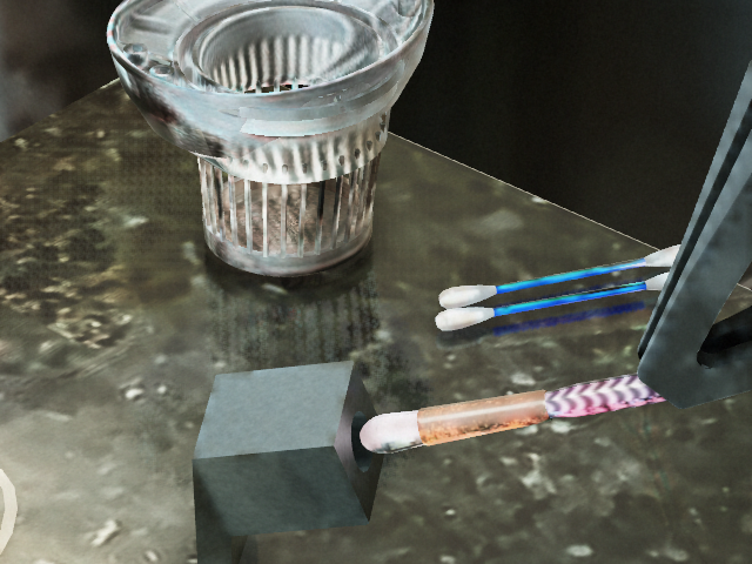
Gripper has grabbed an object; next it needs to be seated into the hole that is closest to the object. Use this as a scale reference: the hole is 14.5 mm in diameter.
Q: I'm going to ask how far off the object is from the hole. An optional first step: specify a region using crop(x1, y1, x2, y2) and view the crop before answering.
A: crop(310, 300, 500, 490)
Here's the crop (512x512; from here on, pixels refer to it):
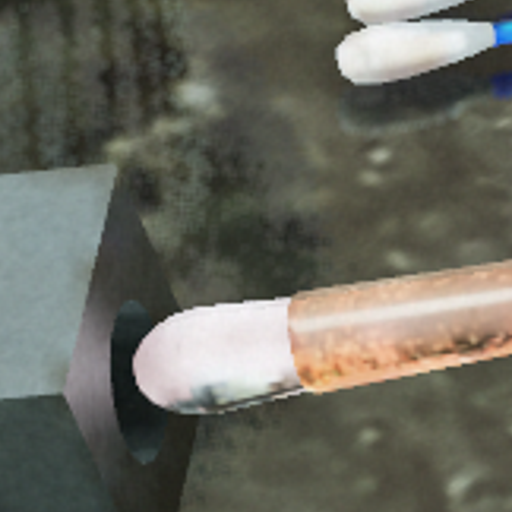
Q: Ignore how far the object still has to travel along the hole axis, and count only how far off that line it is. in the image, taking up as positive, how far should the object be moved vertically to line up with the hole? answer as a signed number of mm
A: -0.8 mm
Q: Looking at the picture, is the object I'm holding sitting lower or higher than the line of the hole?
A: higher
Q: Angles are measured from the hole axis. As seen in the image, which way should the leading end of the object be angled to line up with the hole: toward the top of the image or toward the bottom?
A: top
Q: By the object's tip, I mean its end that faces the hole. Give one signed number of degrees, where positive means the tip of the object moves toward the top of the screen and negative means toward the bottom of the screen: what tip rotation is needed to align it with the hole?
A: 4
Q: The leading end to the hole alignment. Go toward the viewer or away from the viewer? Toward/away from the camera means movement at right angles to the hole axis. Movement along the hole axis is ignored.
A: Away
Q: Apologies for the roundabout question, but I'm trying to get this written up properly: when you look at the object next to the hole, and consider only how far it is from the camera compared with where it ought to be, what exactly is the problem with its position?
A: It's too close to the camera
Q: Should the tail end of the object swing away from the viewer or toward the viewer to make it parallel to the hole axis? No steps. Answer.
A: Toward
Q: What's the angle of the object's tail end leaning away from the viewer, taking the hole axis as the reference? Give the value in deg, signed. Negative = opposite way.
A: 4
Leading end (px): (135, 373)
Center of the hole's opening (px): (138, 381)
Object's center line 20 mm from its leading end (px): (350, 335)
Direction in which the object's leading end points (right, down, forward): [-0.95, 0.18, 0.26]
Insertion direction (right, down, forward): [-0.94, 0.11, 0.33]
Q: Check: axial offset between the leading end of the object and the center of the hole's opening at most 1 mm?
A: Yes
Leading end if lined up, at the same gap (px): (147, 380)
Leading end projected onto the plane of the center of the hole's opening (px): (126, 374)
